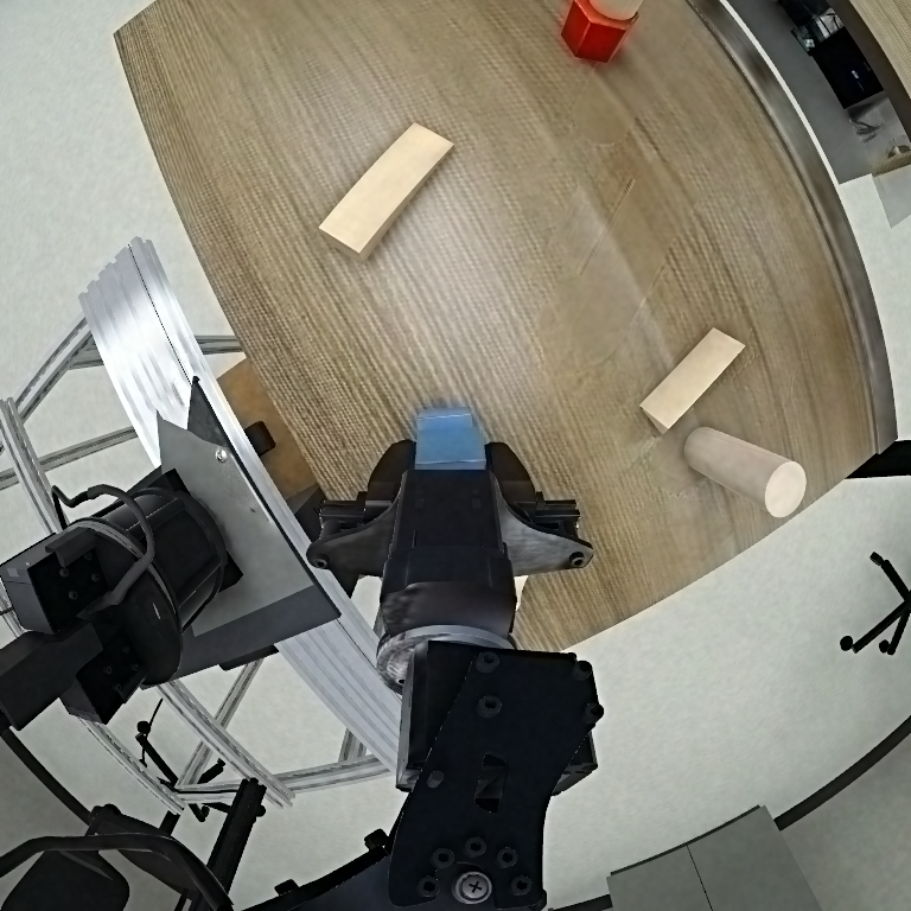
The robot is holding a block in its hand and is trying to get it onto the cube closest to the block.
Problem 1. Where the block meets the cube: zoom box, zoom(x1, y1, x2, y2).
zoom(370, 390, 500, 520)
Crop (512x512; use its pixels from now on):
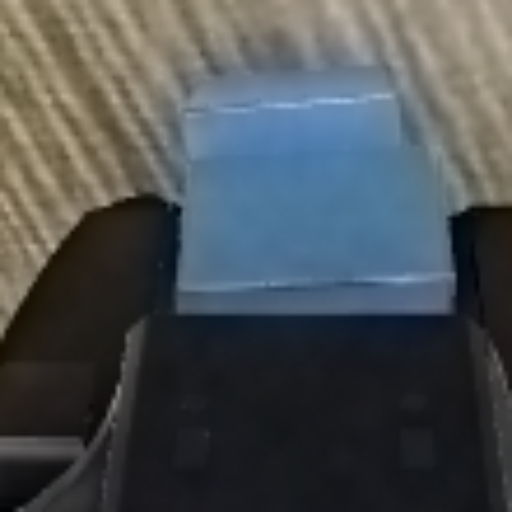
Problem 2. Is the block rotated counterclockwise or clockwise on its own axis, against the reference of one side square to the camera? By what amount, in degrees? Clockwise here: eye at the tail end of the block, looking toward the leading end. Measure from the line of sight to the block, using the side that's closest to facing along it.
3 degrees counterclockwise
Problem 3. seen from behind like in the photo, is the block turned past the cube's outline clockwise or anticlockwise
clockwise
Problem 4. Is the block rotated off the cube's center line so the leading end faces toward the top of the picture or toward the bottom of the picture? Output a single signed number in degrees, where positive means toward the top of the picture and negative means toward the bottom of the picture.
17
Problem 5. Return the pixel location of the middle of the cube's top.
(299, 211)
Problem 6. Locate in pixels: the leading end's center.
(318, 255)
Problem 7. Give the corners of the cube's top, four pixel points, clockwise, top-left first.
(178, 109), (400, 88), (419, 312), (203, 331)
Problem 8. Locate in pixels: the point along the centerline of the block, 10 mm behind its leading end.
(318, 299)
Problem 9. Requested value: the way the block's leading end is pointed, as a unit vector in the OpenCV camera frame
[-0.01, -0.51, 0.86]
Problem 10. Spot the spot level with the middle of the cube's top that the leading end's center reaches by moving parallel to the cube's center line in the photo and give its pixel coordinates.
(320, 215)
